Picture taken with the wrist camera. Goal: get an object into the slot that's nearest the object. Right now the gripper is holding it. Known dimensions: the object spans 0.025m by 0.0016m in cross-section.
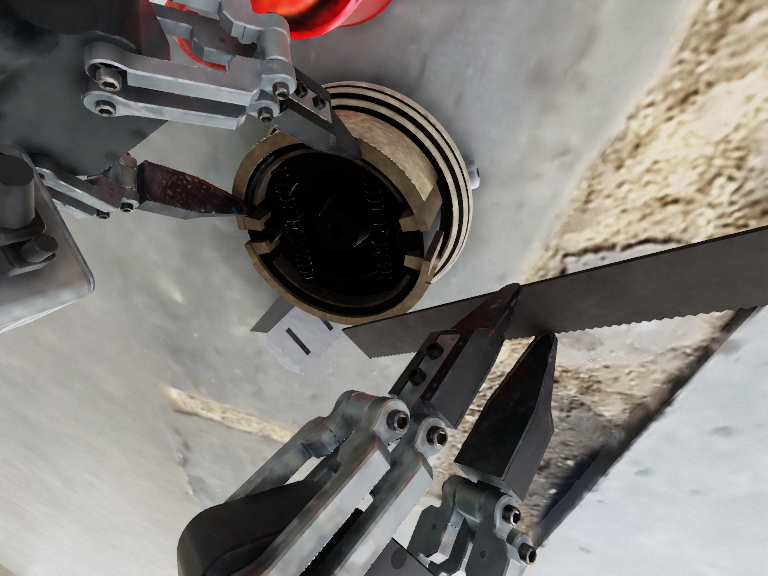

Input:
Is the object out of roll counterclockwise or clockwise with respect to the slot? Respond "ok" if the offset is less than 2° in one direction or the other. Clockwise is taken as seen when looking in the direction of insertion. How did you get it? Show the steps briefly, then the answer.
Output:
Across its leading end, its midline runs from [342, 329] to [370, 357]
Matched to the slot, that would run from [342, 328] to [369, 359]
So it's rolled about 4° counterclockwise
Final answer: Counterclockwise

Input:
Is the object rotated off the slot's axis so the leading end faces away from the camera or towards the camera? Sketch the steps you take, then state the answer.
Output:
Leading end at [356, 343]
50 mm back along its center line: [416, 332]
If it were straight, that would be at [410, 350]
The difference has a component of 4.9 px away from the camera
At about 1.63 px/mm, that's 4.9 / 1.63 = 3.0 mm
Its back end leans asin(3.0 / 50) = 3° that way, so its leading end points towards the camera
Final answer: Towards

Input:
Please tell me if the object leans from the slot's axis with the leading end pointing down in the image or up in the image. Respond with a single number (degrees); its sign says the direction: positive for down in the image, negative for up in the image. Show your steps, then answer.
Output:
Leading end at [356, 343]
50 mm back along its center line: [416, 332]
If it were straight, that would be at [410, 350]
The difference has a component of 18.6 px up in the image
At about 2.11 px/mm, that's 18.6 / 2.11 = 8.8 mm
Its back end leans asin(8.8 / 50) = 10° that way, so its leading end points down in the image
Final answer: 10

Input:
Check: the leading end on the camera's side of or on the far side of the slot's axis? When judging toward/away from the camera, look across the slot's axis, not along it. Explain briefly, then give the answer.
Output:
Leading end at [356, 343], slot at [298, 341]
Gap along the axis ≈ 101.2 mm
Pushed straight in, it lands at [289, 335]
Its miss has a component of 9.9 px towards the camera
Scale that way ≈ 1.2 px/mm
Offset = 9.9 / 1.2 = 8.2 mm
Final answer: Camera's side
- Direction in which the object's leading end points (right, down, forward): [-0.63, 0.21, 0.75]
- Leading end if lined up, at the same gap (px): [367, 351]
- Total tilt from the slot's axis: 11°
